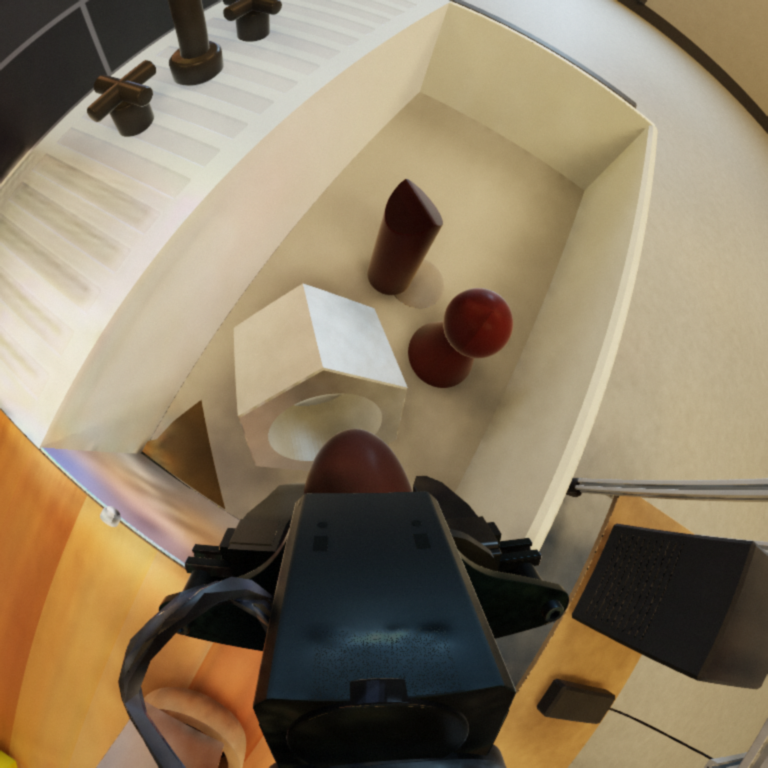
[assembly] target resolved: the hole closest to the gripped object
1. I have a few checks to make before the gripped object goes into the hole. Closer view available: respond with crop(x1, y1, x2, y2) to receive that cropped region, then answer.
crop(240, 290, 510, 560)
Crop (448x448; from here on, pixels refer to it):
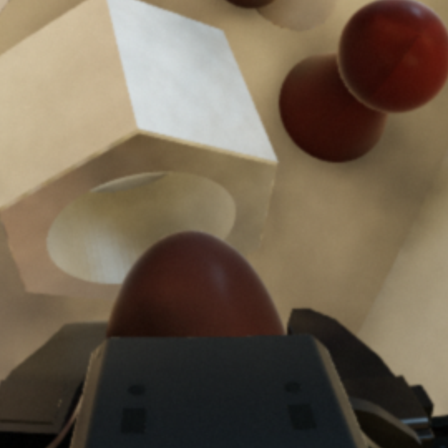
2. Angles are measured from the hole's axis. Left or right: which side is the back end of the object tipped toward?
Left
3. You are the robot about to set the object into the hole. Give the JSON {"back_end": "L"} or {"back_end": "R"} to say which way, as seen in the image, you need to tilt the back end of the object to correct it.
{"back_end": "R"}
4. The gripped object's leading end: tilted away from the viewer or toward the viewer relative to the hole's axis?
Toward
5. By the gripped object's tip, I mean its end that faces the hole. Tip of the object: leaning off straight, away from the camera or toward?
Toward
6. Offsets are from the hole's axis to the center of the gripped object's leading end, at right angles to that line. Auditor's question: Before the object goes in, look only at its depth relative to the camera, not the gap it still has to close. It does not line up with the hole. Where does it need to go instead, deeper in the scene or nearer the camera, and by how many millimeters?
Deeper in the scene, 7.0 mm
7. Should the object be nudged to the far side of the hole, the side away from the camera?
Yes
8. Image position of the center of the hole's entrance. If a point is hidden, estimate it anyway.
(142, 233)
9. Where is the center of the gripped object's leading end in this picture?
(185, 232)
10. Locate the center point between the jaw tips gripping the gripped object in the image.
(197, 346)
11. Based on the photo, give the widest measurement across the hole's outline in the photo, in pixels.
193
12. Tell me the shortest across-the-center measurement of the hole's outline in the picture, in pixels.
105
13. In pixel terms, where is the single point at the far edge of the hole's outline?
(157, 278)
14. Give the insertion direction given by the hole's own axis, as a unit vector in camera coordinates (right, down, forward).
[-0.28, -0.75, 0.60]
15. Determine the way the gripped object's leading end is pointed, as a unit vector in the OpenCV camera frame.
[-0.10, -0.92, 0.37]
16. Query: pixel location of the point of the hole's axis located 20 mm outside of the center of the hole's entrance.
(161, 309)
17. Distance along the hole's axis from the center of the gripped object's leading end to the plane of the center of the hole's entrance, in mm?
6.9 mm
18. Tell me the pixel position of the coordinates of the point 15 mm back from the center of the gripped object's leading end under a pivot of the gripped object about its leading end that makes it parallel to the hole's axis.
(203, 291)
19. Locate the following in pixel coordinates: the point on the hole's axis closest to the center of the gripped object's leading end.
(148, 258)
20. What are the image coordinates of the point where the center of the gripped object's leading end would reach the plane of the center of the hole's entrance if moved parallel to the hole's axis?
(178, 207)
